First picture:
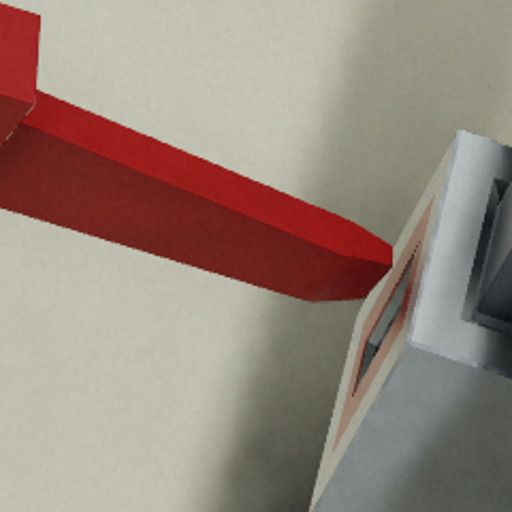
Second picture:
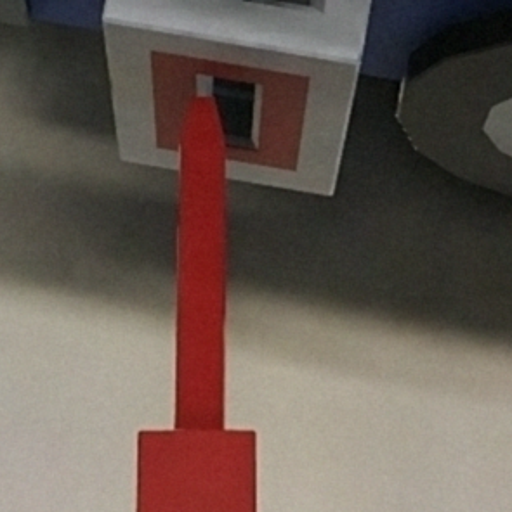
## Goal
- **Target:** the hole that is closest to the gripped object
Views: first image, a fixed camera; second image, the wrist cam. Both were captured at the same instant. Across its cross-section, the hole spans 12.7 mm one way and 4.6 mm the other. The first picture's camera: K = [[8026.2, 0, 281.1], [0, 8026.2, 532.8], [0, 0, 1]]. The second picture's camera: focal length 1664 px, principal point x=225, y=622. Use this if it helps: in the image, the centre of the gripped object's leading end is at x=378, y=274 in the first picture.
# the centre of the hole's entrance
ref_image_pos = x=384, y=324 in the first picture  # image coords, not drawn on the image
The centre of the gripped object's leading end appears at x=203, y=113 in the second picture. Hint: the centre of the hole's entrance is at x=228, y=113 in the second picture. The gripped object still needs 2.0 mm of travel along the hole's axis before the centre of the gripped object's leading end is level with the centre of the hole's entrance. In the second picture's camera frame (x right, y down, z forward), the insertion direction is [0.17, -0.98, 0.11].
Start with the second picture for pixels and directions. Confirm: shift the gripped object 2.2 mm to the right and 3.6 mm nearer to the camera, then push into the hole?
No. That move goes the wrong way. Swing the gripped object's back end 9 degrees to the left and 12 degrees further from the camera, pivoting on its leading end. Roll it 3 degrees clockwise, as seen from its back end. Move the gripped object 2.2 mm to the right and 3.6 mm further from the camera. Then guide it straight in.
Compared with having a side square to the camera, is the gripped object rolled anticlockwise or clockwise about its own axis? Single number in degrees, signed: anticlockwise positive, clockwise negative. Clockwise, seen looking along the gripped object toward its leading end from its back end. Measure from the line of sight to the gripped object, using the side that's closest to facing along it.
1
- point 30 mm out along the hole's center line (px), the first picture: x=40, y=207
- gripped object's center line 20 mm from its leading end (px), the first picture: x=158, y=206
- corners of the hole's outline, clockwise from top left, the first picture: x=412, y=258, x=400, y=307, x=357, y=389, x=369, y=340
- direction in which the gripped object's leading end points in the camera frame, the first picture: [0.90, 0.26, 0.35]
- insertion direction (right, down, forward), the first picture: [0.94, 0.31, 0.11]
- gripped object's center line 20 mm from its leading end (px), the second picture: x=202, y=313
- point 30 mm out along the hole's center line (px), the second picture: x=170, y=425
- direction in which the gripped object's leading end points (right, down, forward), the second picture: [0.00, -0.96, 0.30]
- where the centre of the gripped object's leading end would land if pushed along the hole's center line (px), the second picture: x=207, y=92
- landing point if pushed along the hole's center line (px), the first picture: x=401, y=282
